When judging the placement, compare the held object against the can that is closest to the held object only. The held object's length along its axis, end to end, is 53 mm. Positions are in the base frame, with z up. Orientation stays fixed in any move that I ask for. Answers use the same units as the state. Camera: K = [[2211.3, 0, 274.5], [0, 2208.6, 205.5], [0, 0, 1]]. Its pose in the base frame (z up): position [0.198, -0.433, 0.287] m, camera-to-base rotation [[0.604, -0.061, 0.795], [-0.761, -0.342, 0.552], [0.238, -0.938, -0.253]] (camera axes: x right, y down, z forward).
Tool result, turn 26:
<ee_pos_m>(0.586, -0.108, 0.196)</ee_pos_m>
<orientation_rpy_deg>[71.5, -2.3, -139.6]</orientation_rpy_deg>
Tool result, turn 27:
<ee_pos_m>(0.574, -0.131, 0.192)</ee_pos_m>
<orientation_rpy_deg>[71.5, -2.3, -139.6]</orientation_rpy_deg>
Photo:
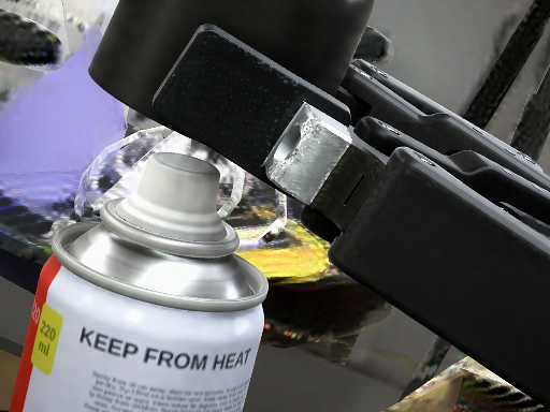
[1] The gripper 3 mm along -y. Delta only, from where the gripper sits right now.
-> (0.000, -0.003, 0.000)
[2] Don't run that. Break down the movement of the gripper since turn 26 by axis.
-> (-0.012, -0.023, -0.004)
